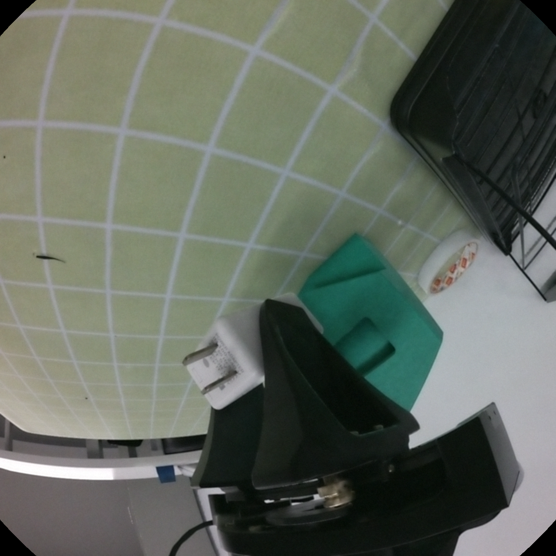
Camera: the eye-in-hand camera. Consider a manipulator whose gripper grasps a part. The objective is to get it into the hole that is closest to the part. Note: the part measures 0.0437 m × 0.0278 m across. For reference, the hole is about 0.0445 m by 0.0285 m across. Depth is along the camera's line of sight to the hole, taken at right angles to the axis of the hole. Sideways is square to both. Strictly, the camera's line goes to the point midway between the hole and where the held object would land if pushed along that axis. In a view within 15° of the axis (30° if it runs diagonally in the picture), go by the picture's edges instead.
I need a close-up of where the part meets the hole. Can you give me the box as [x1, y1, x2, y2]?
[150, 190, 450, 490]
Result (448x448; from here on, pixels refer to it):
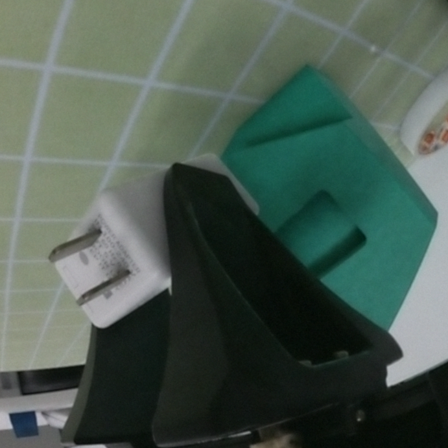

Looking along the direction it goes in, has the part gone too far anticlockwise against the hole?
No

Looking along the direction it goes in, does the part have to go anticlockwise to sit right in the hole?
Yes
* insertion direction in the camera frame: [0.62, -0.09, 0.78]

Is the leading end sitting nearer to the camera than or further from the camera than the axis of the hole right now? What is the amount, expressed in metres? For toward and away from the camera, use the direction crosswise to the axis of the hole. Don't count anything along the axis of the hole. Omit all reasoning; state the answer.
further, 0.0131 m
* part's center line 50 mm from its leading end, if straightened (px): x=99, y=256
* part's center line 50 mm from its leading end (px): x=105, y=265
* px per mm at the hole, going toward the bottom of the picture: 2.4
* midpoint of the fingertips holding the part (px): x=161, y=220
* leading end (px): x=205, y=212

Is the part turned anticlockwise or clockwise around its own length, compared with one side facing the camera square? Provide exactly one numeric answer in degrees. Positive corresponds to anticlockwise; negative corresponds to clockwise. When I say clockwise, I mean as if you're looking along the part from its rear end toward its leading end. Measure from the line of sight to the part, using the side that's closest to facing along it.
12
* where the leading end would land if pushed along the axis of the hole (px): x=242, y=195
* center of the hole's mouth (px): x=307, y=246
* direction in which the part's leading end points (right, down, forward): [0.58, -0.14, 0.80]
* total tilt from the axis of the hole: 3 degrees
